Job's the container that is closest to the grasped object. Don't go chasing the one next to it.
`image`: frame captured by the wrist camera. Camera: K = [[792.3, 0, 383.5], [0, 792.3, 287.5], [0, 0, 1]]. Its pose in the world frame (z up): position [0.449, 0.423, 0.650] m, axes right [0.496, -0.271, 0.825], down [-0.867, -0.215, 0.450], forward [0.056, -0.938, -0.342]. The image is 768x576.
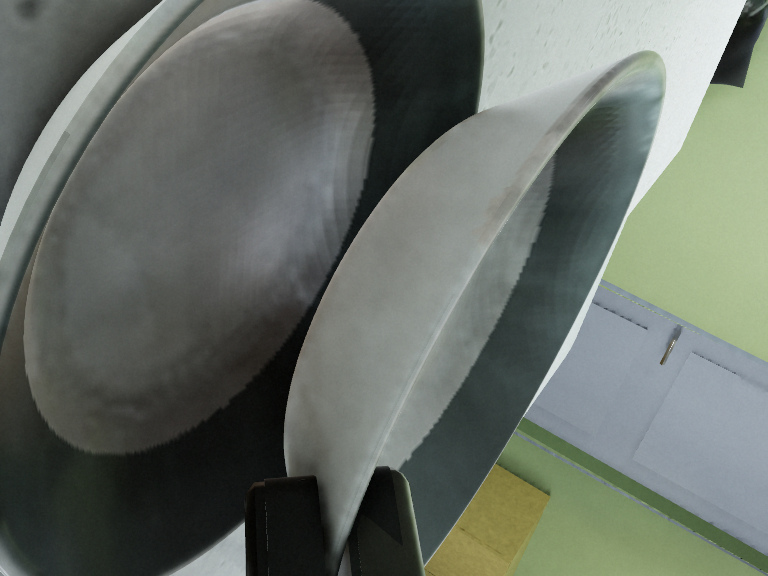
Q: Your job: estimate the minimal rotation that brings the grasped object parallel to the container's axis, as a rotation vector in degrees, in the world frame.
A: [0, 0, 0]
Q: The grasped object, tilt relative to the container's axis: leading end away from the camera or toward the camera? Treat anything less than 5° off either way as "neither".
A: neither
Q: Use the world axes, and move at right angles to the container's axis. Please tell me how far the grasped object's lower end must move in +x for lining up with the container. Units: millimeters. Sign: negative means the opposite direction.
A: -5.0
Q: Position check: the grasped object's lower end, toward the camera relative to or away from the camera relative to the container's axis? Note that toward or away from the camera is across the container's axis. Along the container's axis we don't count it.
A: Away
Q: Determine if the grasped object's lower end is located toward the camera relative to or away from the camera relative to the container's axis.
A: Away
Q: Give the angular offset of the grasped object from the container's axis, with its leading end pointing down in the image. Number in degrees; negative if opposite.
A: 0
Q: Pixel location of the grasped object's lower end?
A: [397, 295]
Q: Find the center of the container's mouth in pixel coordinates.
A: [299, 275]
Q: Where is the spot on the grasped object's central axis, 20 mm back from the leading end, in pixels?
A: [514, 359]
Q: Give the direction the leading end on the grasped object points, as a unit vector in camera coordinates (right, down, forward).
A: [-0.83, -0.45, 0.34]
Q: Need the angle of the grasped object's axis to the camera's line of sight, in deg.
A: 72°
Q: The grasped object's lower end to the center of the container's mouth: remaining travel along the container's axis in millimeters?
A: 4.9 mm
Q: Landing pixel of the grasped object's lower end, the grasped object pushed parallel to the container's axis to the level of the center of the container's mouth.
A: [370, 281]
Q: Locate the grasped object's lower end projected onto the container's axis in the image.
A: [331, 293]
